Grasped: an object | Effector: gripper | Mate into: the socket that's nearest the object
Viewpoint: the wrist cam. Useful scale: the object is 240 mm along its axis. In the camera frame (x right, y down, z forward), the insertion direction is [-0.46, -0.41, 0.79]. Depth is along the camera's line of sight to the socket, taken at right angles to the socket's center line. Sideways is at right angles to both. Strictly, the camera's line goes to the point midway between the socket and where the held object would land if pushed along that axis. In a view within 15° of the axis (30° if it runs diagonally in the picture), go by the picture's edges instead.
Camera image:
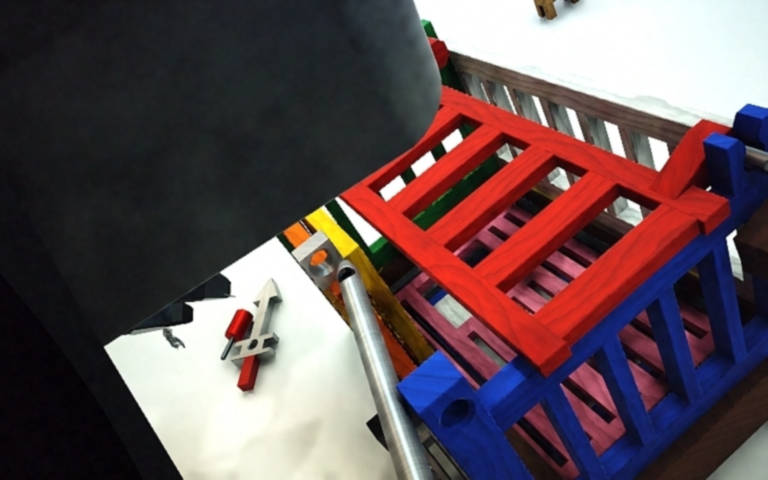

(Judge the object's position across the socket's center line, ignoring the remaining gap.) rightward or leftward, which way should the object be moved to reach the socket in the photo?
leftward
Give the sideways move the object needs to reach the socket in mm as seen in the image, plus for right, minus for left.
-5.1 mm
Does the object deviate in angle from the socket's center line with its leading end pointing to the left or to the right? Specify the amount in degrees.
Right, 13.7°
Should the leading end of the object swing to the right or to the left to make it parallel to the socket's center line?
Left
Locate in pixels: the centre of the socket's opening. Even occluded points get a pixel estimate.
(323, 262)
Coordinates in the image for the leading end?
(345, 265)
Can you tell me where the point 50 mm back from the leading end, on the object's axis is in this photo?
(376, 359)
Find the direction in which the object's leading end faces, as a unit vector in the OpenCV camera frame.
[-0.23, -0.50, 0.83]
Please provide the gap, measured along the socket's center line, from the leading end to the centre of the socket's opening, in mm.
10.7 mm
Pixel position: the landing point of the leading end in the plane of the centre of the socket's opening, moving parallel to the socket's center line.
(333, 252)
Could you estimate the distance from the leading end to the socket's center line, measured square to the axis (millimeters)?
5.1 mm
